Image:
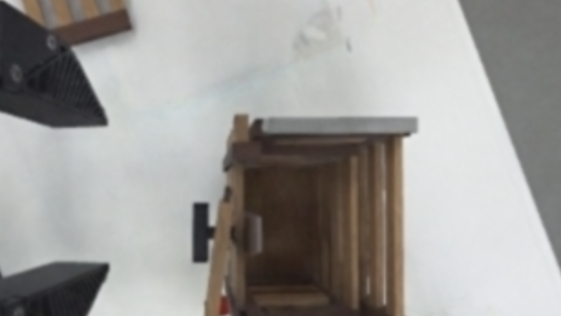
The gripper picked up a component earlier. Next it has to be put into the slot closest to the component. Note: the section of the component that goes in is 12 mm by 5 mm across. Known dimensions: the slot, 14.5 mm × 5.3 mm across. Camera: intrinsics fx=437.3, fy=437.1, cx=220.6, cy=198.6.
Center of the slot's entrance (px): x=241, y=161
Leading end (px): x=228, y=186
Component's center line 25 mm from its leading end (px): x=223, y=222
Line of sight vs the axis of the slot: 86°
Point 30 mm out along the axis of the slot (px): x=241, y=204
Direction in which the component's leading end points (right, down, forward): [0.13, -0.98, -0.13]
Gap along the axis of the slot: 17 mm
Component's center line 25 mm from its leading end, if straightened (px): x=228, y=223
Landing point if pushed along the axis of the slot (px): x=227, y=160
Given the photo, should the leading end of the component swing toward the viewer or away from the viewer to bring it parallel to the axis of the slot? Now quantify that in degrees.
7° away
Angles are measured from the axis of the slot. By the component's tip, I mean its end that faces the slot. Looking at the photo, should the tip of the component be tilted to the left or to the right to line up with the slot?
To the left.
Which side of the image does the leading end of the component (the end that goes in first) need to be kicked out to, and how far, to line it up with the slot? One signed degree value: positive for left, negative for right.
8°
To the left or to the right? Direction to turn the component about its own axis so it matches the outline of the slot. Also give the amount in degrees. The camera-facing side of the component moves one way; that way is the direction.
Can't tell exactly from this view: somewhere between 19° left and 29° right. A closer look or another angle would help.
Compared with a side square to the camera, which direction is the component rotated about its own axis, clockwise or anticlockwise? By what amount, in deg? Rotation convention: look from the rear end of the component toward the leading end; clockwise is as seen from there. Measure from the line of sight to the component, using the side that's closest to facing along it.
Hard to tell from this view: somewhere between 20° clockwise and 28° anticlockwise. I'd look again from closer, or from another side.
